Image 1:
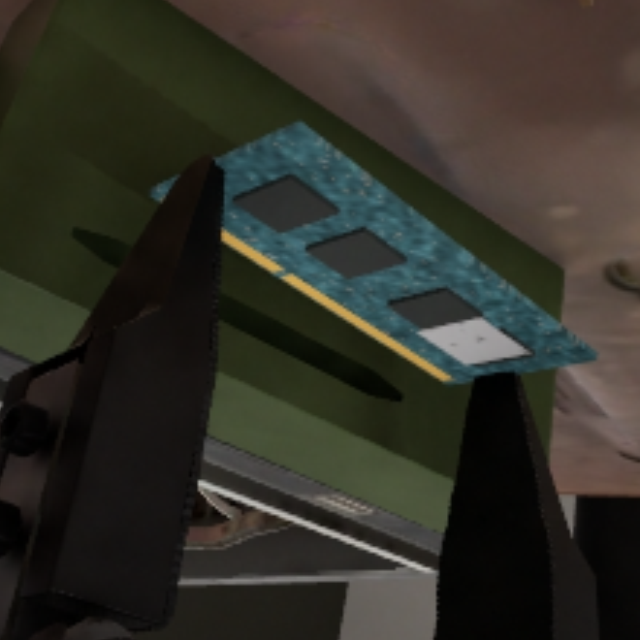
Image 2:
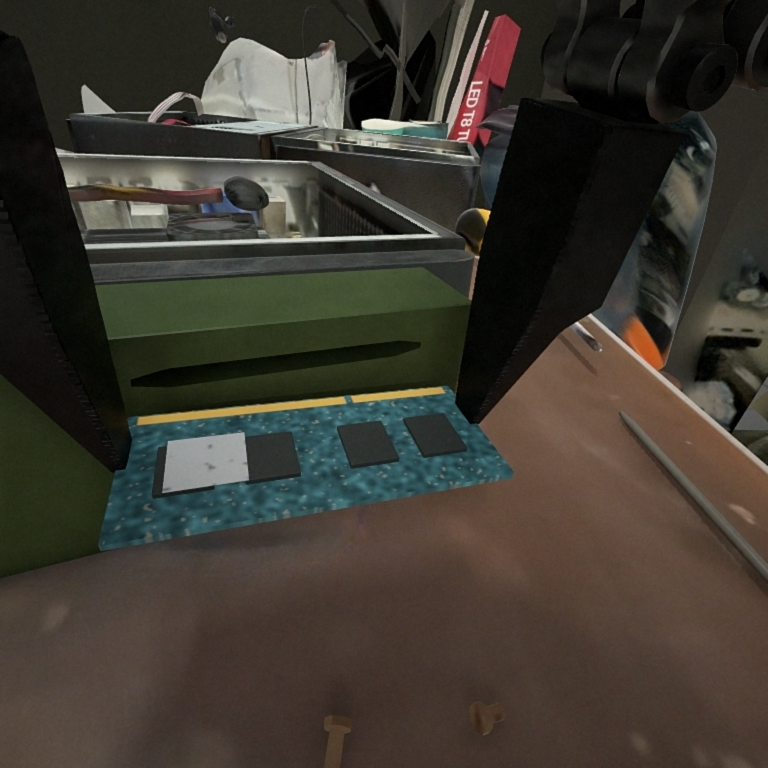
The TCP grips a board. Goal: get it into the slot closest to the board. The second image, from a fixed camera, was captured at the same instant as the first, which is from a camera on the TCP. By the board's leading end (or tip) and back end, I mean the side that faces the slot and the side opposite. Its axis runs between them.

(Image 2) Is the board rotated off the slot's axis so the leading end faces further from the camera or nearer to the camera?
further
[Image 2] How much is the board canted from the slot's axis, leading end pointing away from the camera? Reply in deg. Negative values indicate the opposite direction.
2
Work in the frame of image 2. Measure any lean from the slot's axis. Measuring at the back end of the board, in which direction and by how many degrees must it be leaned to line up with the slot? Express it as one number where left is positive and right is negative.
-6°
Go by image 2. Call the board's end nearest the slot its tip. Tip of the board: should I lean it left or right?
Left.
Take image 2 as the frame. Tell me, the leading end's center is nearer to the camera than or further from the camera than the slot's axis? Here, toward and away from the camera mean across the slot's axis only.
further
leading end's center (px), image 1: (317, 298)
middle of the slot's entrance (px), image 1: (254, 323)
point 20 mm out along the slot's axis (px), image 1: (330, 296)
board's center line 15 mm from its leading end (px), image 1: (388, 279)
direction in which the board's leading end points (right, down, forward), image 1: [-0.72, 0.23, 0.66]
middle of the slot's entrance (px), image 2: (293, 361)
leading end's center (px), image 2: (305, 401)
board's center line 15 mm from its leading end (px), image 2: (318, 447)
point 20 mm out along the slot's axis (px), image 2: (318, 408)
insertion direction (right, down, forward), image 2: [-0.41, -0.52, 0.75]
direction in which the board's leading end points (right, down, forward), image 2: [-0.30, -0.54, 0.78]
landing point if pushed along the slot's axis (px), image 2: (288, 367)
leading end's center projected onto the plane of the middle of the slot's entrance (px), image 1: (263, 318)
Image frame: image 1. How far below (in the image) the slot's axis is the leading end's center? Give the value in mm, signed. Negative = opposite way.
-0.3
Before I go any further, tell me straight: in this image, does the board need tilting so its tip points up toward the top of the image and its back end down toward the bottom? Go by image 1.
No
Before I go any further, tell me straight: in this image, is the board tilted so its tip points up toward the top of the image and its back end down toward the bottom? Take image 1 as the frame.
Yes
